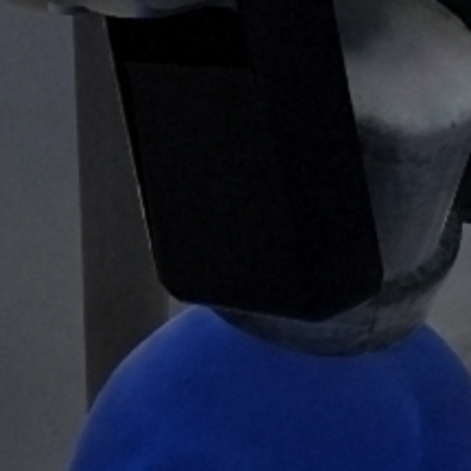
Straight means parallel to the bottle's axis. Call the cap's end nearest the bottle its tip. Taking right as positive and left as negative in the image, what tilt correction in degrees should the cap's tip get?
14°

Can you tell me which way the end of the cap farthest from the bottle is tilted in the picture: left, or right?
Right

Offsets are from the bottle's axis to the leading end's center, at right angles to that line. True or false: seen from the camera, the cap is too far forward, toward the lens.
False

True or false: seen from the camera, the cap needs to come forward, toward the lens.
True

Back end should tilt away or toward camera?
away

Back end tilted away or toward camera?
toward

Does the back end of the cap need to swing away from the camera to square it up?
Yes

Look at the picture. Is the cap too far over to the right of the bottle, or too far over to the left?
right

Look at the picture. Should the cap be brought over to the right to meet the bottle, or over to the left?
left
